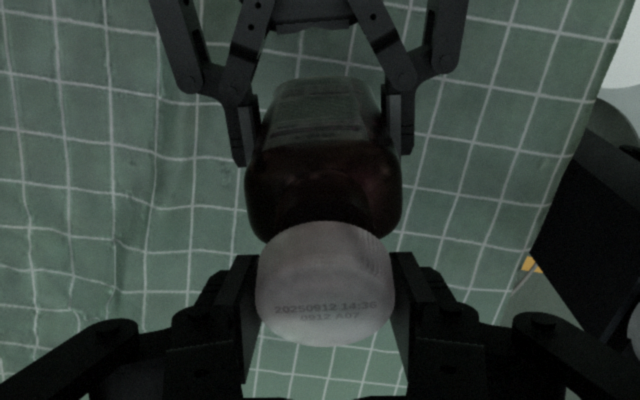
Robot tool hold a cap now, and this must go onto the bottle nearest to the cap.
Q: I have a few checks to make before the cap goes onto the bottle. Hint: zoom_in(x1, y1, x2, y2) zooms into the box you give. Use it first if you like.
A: zoom_in(200, 150, 450, 400)
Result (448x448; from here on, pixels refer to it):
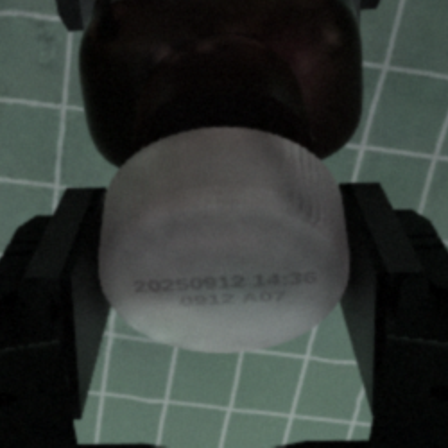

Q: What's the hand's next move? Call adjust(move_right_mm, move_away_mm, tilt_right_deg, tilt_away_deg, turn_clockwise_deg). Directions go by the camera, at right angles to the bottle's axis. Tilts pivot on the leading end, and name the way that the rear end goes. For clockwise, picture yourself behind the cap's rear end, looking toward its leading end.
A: adjust(0.1, -2.9, 0, -14, 0)

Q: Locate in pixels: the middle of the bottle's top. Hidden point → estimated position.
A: (222,170)

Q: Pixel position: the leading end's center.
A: (223,212)

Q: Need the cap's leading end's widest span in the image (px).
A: 238

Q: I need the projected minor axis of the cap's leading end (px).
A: 160

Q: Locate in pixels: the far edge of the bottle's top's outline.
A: (223,247)

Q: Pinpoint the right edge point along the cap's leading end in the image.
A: (342,210)

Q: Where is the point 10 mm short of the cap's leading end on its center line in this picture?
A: (223,257)

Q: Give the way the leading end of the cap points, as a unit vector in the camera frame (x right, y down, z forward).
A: [-0.01, -0.65, 0.76]

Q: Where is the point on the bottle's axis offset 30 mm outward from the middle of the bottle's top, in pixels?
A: (224,273)

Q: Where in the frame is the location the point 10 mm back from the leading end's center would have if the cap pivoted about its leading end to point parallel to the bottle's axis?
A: (223,246)
